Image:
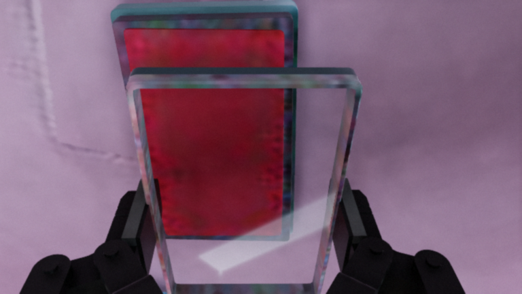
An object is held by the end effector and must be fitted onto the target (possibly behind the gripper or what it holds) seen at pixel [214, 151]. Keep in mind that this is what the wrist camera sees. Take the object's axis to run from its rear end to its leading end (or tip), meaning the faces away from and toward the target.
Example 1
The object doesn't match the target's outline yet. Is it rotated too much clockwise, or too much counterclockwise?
It's rotated too much clockwise.
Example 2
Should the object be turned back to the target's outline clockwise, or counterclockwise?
counterclockwise
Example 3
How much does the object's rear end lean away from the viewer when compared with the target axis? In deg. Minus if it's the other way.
+4
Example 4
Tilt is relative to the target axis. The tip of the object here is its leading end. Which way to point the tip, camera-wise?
Away from the camera.
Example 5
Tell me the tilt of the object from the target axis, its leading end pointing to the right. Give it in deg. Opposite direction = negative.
-4
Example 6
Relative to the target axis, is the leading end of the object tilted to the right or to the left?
Left
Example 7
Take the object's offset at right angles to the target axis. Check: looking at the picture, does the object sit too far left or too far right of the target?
Too far right
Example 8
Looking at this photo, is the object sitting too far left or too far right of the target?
It's sitting too far right.
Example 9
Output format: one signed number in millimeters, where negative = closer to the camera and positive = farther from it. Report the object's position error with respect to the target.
7.3
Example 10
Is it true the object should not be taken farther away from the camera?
Yes
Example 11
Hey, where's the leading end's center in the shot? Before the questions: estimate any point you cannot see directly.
(243, 202)
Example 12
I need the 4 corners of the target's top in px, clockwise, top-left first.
(106, 21), (295, 17), (290, 242), (160, 243)
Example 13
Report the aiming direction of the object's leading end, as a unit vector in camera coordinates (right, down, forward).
[-0.04, -0.62, 0.78]
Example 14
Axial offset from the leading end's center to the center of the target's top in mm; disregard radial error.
23.9 mm
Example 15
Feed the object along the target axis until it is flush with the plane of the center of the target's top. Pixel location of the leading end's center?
(246, 168)
